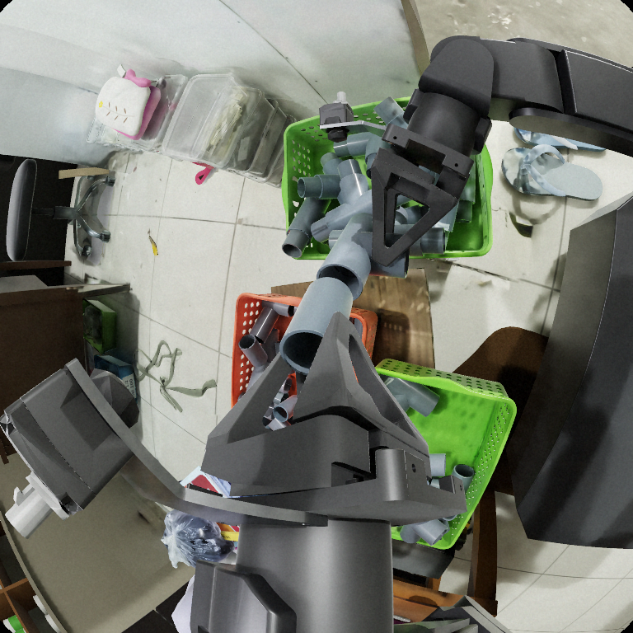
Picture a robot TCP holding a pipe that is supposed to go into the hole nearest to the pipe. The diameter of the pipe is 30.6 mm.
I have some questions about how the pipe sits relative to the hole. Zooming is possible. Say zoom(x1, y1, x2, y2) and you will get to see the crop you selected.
zoom(210, 180, 440, 410)
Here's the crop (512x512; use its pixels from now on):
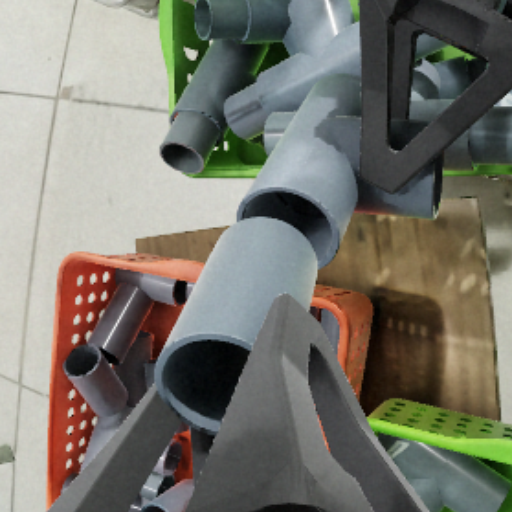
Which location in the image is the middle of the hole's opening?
[286, 231]
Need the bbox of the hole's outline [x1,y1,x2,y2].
[242, 192, 332, 268]
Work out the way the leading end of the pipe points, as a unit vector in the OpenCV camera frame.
[0.21, -0.54, 0.82]
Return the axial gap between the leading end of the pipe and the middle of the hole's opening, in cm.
3.73
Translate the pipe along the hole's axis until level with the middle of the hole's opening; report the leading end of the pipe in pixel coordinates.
[301, 193]
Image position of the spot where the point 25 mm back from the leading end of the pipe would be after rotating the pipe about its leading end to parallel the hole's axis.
[234, 323]
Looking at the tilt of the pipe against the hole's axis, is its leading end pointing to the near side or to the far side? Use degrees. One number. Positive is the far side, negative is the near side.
14
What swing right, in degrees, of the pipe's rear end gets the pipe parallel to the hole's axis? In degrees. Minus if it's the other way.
-4
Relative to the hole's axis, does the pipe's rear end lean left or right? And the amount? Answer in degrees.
4° right
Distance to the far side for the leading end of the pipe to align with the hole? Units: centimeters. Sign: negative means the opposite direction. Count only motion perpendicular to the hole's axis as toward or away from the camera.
1.77
